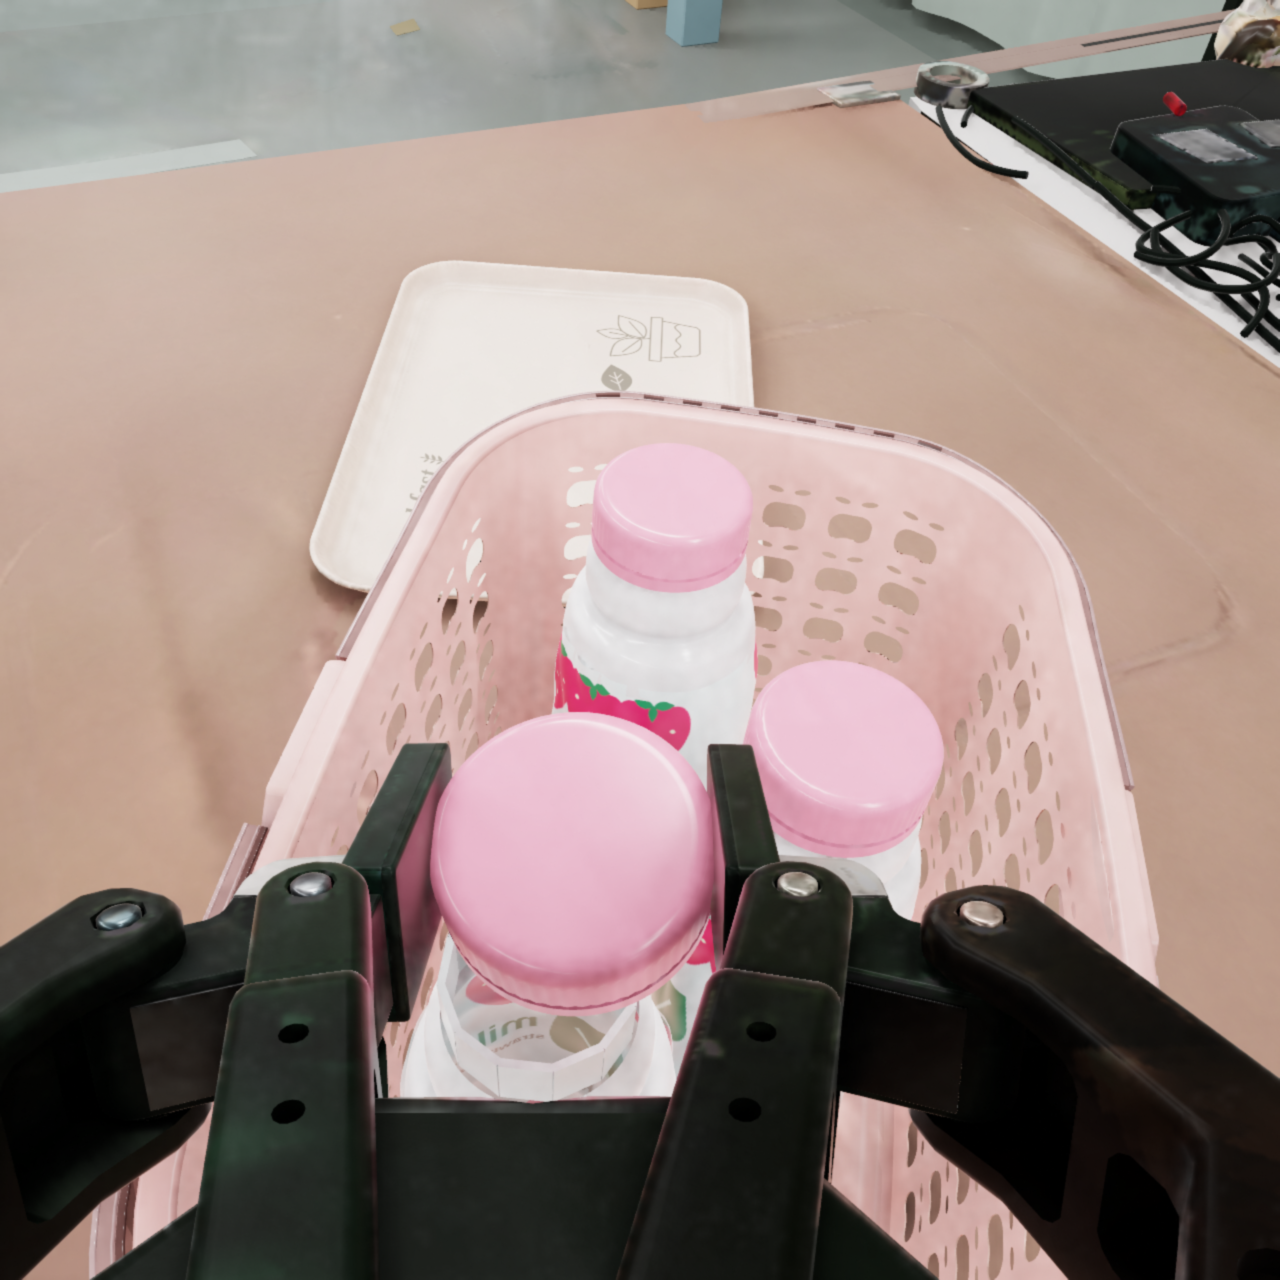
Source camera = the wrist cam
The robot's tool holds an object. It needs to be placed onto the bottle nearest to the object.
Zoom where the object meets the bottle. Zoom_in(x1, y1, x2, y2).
zoom_in(370, 680, 880, 1190)
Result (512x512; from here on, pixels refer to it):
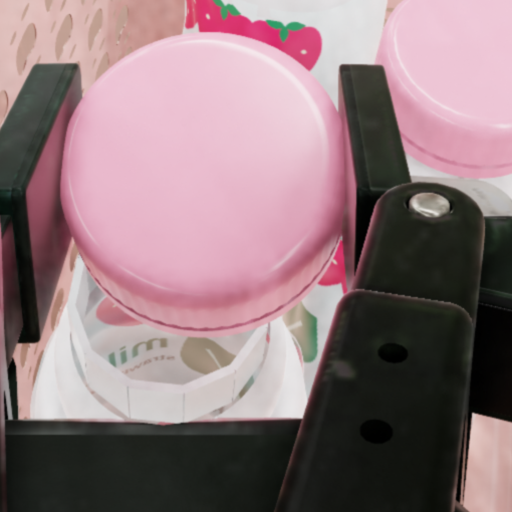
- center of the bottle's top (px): (170, 291)
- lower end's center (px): (209, 197)
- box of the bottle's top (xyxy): [67, 202, 270, 392]
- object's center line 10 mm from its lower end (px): (205, 171)
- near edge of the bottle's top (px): (168, 394)
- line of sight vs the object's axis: 21°
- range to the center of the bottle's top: 19.4 cm
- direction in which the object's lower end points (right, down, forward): [0.00, 0.54, 0.84]

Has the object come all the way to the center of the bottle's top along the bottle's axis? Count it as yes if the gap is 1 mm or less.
no
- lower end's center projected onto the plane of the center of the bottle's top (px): (205, 295)

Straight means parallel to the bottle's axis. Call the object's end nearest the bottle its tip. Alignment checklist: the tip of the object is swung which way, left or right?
right

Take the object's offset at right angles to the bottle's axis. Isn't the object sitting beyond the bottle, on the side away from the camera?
No

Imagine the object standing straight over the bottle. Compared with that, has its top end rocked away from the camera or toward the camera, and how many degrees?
Toward the camera, 10 degrees.

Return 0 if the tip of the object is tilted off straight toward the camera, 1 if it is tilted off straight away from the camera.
1
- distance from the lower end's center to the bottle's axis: 6.0 mm
